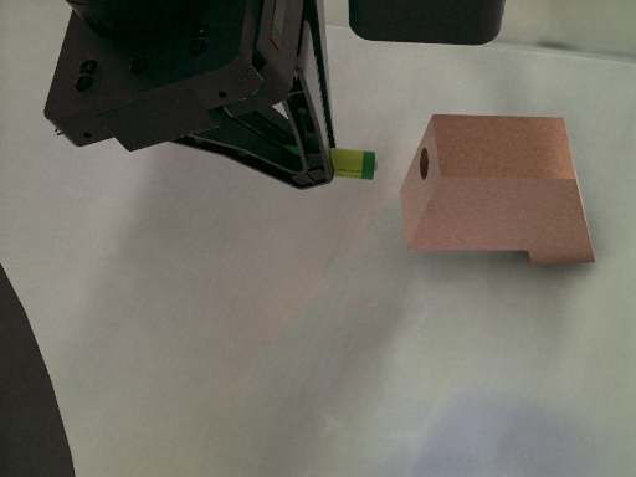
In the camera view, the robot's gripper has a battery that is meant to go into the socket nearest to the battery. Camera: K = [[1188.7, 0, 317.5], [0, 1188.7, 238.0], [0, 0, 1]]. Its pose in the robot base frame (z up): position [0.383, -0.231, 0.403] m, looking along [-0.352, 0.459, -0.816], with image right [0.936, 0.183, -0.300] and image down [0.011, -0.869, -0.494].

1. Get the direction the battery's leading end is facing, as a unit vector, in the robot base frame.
[0.94, 0.10, -0.34]
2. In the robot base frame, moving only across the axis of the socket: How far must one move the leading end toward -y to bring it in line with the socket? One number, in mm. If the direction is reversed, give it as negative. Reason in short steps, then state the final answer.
Move toward the bottom of the picture ≈ -1.2 mm, along [-0.03, -0.84, -0.54]
Move further from the camera ≈ -7.7 mm, along [-0.51, 0.48, -0.72]
y: -1.2 × -0.84 + -7.7 × 0.48 = -2.7 mm
So: 2.7
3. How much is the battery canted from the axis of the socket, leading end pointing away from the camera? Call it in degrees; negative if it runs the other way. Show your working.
Leading end at (377,166)
10 mm back along its center line: (349,163)
If it were straight, that would be at (349,165)
The difference has a component of 1.0 px further from the camera
At about 0.56 px/mm, that's 1.0 / 0.56 = 1.8 mm
Its back end leans asin(1.8 / 10) = 10° that way, so its leading end points nearer to the camera
So: -10
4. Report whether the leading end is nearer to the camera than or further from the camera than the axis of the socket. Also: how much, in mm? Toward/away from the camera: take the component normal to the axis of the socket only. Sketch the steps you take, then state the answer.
Leading end at (377,166), socket at (424,163)
Gap along the axis ≈ 15.0 mm
Pushed straight in, it lands at (418,167)
Its miss has a component of 5.6 px further from the camera
Scale that way ≈ 0.73 px/mm
Offset = 5.6 / 0.73 = 7.7 mm
So: further, 7.7 mm
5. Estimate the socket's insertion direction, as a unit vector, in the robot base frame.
[0.86, 0.25, -0.44]
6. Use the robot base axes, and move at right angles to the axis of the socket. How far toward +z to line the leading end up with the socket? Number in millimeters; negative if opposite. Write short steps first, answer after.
Move toward the bottom of the picture ≈ -1.2 mm, along [-0.03, -0.84, -0.54]
Move further from the camera ≈ -7.7 mm, along [-0.51, 0.48, -0.72]
z: -1.2 × -0.54 + -7.7 × -0.72 = 6.2 mm
So: 6.2
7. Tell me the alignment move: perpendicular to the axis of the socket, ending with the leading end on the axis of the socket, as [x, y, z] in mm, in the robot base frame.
[3.9, -2.6, 6.2]
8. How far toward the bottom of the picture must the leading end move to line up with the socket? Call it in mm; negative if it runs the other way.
-1.2
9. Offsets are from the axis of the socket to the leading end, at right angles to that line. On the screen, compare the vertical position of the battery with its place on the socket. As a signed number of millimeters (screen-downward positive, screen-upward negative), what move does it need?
-1.2 mm
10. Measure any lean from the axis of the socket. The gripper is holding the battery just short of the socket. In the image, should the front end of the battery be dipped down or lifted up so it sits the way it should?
up
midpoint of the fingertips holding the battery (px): (317,163)
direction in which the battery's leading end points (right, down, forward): [1.00, 0.09, -0.01]
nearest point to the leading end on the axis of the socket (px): (382,162)
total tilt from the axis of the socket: 12°
